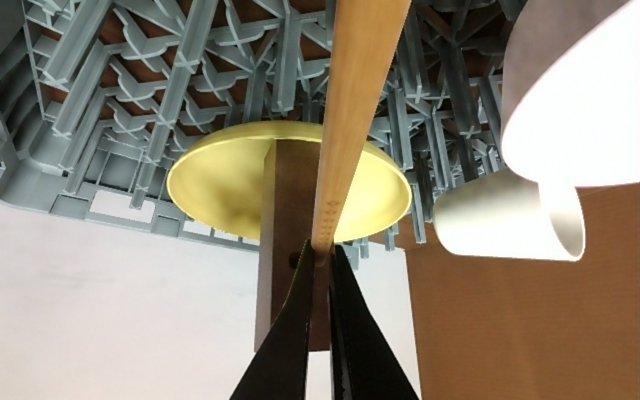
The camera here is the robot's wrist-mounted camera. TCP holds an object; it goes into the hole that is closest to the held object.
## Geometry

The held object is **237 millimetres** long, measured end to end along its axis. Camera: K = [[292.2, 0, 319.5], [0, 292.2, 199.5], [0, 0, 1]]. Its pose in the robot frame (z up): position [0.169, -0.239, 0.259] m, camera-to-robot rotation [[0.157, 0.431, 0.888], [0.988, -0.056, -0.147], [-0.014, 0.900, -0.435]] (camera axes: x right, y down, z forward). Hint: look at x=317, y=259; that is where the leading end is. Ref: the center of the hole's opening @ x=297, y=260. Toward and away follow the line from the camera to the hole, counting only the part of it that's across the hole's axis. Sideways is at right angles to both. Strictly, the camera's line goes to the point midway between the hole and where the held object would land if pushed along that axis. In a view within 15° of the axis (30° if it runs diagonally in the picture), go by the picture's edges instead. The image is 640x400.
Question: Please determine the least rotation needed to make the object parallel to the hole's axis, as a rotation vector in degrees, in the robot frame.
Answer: [-1, -1, -20]

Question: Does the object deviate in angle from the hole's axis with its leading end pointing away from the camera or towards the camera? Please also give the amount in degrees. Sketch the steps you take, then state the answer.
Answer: Leading end at x=317, y=259
50 mm back along its center line: x=325, y=223
If it were straight, that would be at x=377, y=225
The difference has a component of 37.5 px towards the camera
At about 2.51 px/mm, that's 37.5 / 2.51 = 14.9 mm
Its back end leans asin(14.9 / 50) = 17° that way, so its leading end points away from the camera
Answer: 17 degrees away

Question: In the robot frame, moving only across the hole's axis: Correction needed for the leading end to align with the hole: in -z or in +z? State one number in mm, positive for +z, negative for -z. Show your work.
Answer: Move down in the image ≈ -4.8 mm, along [0.31, 0.48, 0.82]
Move away from the camera ≈ -1.4 mm, along [0.45, 0.69, -0.57]
z: -4.8 × 0.82 + -1.4 × -0.57 = -3.1 mm
Answer: -3.1

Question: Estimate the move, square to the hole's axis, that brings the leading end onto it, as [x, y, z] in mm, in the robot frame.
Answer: [-2.1, -3.3, -3.1]

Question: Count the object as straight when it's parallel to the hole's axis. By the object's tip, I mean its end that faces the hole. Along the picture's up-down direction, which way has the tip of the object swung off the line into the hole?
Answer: Downward

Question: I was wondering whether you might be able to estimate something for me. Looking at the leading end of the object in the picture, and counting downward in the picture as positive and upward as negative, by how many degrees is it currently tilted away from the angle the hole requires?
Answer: +11°

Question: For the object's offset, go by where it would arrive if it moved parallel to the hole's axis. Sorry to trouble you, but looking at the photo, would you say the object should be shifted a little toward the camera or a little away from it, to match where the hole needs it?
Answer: toward

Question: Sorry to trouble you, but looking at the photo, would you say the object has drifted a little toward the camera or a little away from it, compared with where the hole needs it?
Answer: away

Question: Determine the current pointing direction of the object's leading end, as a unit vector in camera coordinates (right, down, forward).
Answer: [-0.06, 0.42, 0.91]

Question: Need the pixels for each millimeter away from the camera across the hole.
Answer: 1.8

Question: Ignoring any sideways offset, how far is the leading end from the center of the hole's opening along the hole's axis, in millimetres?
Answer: 17.6 mm

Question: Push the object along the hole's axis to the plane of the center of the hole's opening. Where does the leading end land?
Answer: x=303, y=267

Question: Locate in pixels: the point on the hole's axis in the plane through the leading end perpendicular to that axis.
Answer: x=309, y=252
